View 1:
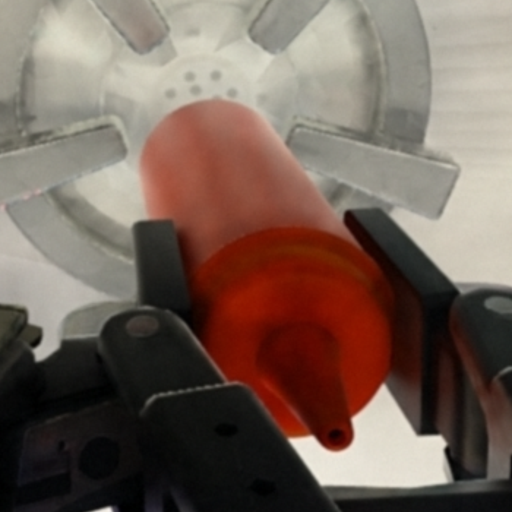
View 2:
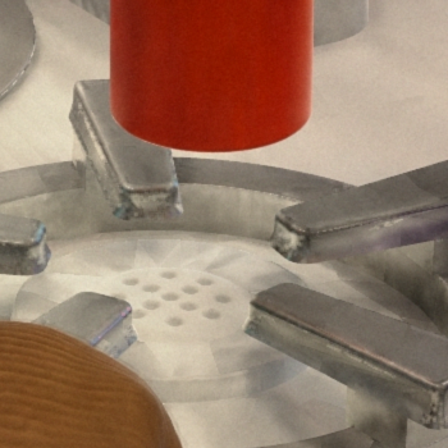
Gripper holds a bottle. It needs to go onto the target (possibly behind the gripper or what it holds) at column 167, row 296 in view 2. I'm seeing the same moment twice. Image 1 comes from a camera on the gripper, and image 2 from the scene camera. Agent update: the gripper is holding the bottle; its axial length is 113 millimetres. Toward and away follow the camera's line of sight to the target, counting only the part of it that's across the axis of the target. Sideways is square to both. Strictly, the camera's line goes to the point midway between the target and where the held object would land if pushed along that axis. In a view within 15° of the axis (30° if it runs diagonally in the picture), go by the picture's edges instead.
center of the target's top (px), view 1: (201, 104)
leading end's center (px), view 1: (211, 168)
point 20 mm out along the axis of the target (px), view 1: (211, 124)
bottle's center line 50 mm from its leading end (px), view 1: (246, 247)
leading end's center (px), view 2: (210, 113)
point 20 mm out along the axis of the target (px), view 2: (170, 196)
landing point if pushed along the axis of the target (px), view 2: (205, 293)
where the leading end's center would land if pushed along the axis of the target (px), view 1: (193, 127)
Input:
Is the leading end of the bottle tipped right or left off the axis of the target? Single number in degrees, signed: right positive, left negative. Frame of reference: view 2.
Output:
1
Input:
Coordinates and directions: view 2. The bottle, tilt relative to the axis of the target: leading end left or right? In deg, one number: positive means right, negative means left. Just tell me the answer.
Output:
1
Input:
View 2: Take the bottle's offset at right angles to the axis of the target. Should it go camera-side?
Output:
Yes.
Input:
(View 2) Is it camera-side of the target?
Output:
No.
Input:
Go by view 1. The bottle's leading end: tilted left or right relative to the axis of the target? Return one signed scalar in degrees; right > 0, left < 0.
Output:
0
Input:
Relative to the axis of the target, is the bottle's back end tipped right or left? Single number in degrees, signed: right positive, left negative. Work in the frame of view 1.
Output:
0
